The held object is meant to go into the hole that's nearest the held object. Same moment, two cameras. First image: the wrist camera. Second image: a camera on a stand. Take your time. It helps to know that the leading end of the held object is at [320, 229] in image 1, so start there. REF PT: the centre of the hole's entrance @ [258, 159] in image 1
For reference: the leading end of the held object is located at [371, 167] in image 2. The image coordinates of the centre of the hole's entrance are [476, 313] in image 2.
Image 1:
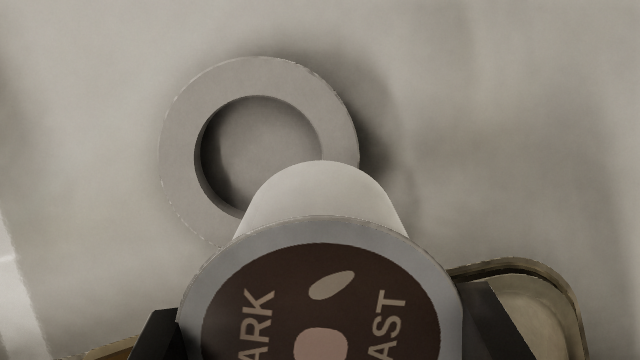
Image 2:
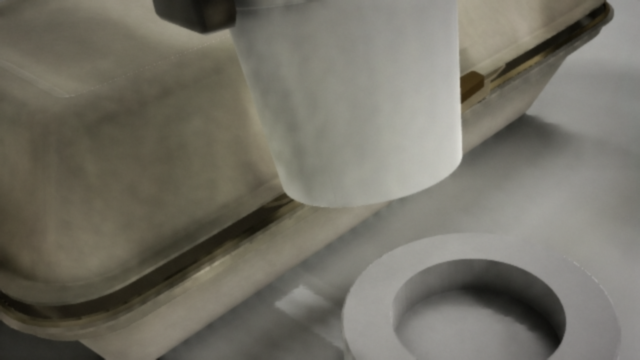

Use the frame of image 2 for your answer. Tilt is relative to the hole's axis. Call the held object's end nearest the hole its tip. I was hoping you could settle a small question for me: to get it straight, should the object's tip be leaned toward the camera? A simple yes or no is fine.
No
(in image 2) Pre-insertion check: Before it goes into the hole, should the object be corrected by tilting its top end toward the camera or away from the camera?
Its top end should be tilted 10° toward the camera.
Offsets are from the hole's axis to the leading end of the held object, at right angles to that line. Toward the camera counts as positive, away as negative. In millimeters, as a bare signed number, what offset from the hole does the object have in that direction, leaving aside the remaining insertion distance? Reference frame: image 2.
3
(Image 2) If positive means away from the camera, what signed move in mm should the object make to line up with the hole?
+3 mm
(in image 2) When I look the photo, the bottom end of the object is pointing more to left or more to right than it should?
right
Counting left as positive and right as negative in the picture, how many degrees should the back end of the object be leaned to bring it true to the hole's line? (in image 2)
-7°
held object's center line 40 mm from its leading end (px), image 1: [320, 333]
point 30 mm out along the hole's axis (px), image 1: [246, 177]
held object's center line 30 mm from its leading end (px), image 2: [343, 22]
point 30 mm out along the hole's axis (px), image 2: [479, 206]
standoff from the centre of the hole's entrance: 0.042 m
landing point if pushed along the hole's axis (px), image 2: [381, 320]
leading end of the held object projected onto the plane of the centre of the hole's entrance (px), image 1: [320, 193]
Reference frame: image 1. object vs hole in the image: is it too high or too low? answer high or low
low
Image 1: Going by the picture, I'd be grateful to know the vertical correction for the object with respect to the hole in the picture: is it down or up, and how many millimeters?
Up, 11 mm
